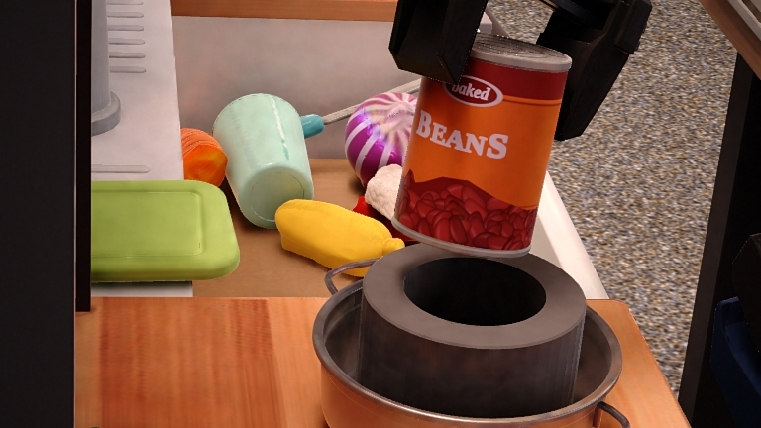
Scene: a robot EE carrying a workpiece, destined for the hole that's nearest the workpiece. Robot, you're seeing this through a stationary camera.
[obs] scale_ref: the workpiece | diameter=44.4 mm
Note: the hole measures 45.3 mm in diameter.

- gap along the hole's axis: 17.1 mm

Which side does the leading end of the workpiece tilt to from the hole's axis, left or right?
left

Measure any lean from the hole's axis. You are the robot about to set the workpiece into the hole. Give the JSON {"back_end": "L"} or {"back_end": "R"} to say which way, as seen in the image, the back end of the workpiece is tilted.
{"back_end": "R"}
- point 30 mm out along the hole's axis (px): [483, 205]

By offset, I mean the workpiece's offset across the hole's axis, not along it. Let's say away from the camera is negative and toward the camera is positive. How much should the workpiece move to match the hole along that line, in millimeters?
+2.8 mm
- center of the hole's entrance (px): [474, 290]
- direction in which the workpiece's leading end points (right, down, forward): [-0.19, 0.95, 0.24]
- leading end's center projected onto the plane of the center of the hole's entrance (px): [455, 284]
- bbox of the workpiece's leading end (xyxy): [391, 214, 529, 258]
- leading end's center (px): [460, 236]
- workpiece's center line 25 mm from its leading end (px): [476, 159]
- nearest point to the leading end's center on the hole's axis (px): [479, 242]

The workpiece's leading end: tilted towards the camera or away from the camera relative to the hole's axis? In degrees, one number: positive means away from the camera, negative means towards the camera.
-12.5

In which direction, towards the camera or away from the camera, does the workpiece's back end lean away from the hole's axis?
away
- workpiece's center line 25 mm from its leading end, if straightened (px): [468, 163]
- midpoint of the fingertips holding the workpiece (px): [488, 95]
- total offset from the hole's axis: 6.8 mm
